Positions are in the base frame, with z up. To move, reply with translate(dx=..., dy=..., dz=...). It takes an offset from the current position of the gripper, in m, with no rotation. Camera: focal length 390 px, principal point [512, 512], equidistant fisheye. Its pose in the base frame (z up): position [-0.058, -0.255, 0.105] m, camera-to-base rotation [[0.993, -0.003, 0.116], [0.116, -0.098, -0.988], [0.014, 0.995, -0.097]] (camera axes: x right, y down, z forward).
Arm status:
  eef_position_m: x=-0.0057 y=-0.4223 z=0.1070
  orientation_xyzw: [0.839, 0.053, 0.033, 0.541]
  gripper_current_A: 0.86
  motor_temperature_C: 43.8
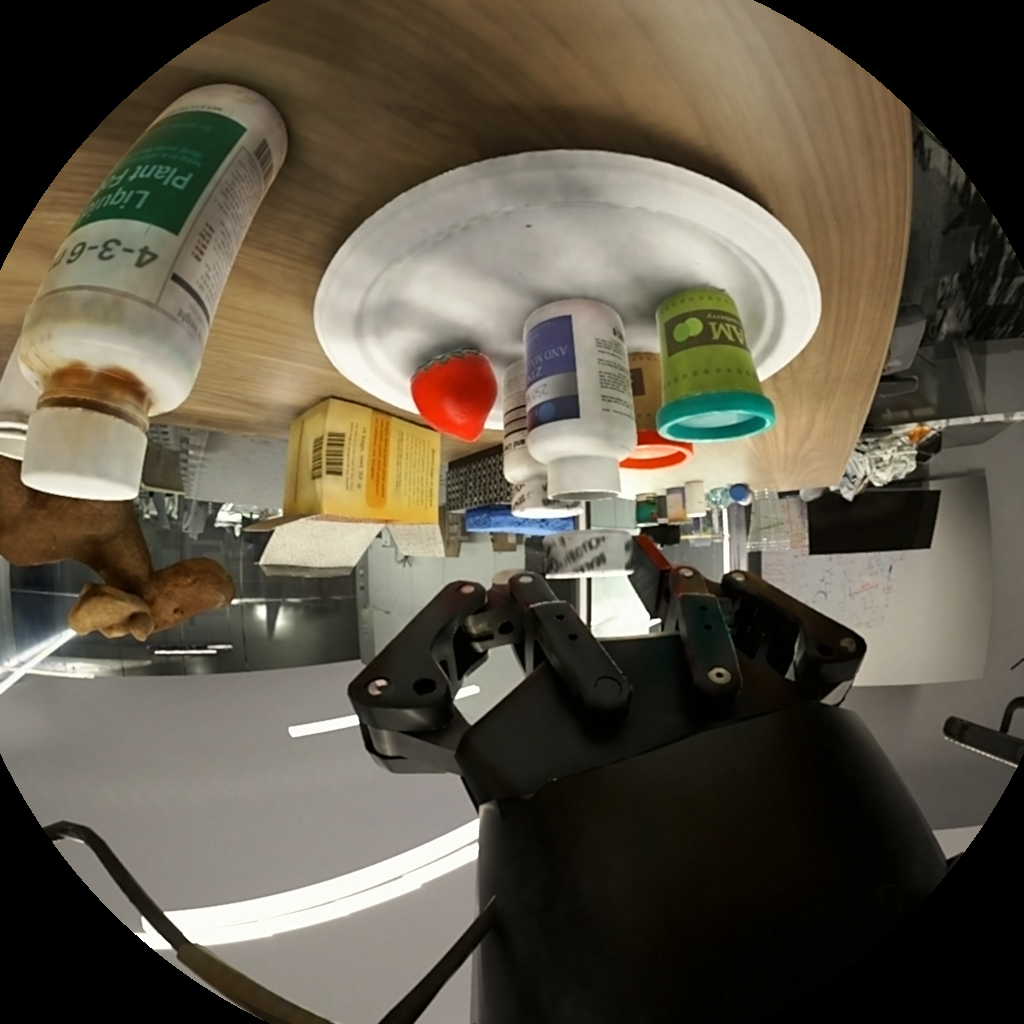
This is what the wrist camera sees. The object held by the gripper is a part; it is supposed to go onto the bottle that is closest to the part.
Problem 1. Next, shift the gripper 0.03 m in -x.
translate(dx=-0.0300, dy=0.0000, dz=0.0000)

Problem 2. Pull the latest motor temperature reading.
43.8 C
